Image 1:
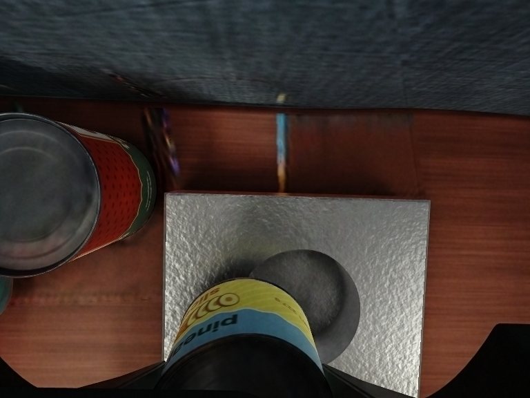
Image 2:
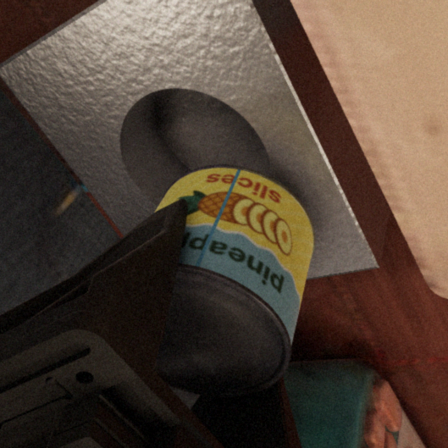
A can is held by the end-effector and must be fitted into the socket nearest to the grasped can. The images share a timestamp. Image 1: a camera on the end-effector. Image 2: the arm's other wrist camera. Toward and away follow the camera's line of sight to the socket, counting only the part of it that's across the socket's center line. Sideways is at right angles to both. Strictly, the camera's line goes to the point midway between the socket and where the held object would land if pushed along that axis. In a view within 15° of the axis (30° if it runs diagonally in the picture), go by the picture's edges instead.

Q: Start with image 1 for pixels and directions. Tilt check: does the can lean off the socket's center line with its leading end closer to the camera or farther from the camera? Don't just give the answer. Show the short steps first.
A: Leading end at (245, 341)
30 mm back along its center line: (243, 380)
If it were straight, that would be at (244, 375)
The difference has a component of 4.9 px farther from the camera
At about 2.41 px/mm, that's 4.9 / 2.41 = 2.0 mm
Its back end leans asin(2.0 / 30) = 4° that way, so its leading end points closer to the camera
Final answer: closer
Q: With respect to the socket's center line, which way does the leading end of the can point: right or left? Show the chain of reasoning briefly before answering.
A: Leading end at (245, 341)
30 mm back along its center line: (243, 380)
If it were straight, that would be at (244, 375)
The difference has a component of 2.7 px left
At about 2.5 px/mm, that's 2.7 / 2.5 = 1.1 mm
Its back end leans asin(1.1 / 30) = 2° that way, so its leading end points right
Final answer: right
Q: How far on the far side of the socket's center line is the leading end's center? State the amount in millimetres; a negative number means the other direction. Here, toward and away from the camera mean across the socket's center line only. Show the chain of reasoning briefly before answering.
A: Image 1: leading end at (245, 341), socket at (298, 310)
Image 2: leading end at (235, 232), socket at (193, 164)
Let g be the gap along the axis, d the offset away from image 1's camera, and s the offset to the right in image 1
s ≈ -29.2 mm
In image 1 it looks 3.8 mm out along the axis: 0.38 g + 0.91 d + 0.18 s = 3.8
In image 2 it looks 12.4 mm out along the axis: 0.65 g - 0.72 d - 0.23 s = 12.4
Solving: g = 13.5 mm, d = 4.3 mm
Final answer: 4.3
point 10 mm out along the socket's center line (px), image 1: (301, 318)
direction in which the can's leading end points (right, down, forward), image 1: [-0.02, -0.13, 0.99]
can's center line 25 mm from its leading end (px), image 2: (219, 274)
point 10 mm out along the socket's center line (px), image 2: (183, 178)
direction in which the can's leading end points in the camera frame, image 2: [0.23, -0.65, 0.73]
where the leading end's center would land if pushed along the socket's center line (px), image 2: (245, 212)
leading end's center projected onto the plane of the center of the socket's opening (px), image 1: (245, 329)
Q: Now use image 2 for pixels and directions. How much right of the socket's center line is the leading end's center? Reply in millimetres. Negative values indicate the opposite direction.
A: 28.5
